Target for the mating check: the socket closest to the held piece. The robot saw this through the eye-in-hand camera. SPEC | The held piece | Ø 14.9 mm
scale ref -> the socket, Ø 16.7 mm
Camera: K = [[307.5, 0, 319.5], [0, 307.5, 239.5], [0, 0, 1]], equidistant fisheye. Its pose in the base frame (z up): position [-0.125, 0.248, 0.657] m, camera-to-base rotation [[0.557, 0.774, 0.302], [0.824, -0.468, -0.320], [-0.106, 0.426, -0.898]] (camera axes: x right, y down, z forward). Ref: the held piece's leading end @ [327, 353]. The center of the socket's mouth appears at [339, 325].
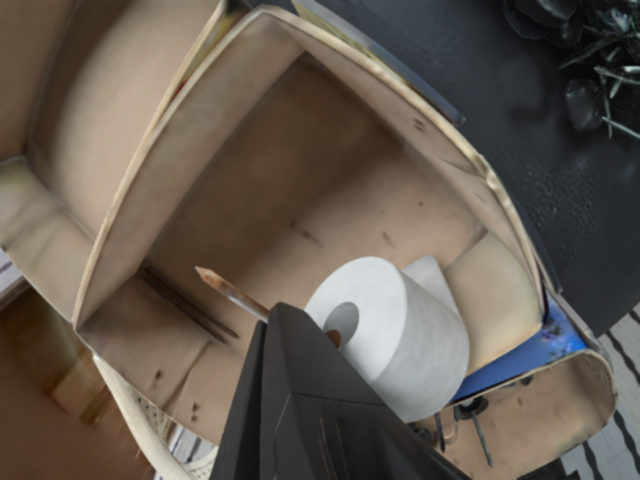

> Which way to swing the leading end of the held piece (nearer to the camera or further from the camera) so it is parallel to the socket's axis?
further

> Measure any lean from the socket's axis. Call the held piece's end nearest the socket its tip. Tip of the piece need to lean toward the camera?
No

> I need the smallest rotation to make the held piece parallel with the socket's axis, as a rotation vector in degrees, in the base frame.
[-3, 11, -2]

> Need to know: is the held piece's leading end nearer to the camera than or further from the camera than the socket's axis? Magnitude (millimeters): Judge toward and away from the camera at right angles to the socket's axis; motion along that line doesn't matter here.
4.5 mm nearer

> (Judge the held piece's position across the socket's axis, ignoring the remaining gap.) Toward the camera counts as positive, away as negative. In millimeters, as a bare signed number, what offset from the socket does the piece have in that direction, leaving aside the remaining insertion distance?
4.5

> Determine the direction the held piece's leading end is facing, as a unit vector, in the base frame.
[0.96, 0.28, -0.04]

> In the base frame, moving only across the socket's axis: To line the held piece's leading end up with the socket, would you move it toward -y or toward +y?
+y
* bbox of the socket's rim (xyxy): [322, 301, 359, 350]
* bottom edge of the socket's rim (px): [328, 349]
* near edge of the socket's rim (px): [355, 331]
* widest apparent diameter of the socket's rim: 53 px
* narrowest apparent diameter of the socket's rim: 32 px
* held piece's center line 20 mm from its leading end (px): [271, 319]
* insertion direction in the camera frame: [0.75, 0.51, 0.43]
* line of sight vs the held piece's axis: 63°
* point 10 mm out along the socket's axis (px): [316, 313]
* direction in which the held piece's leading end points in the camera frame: [0.77, 0.59, 0.24]
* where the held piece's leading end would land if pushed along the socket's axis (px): [334, 356]
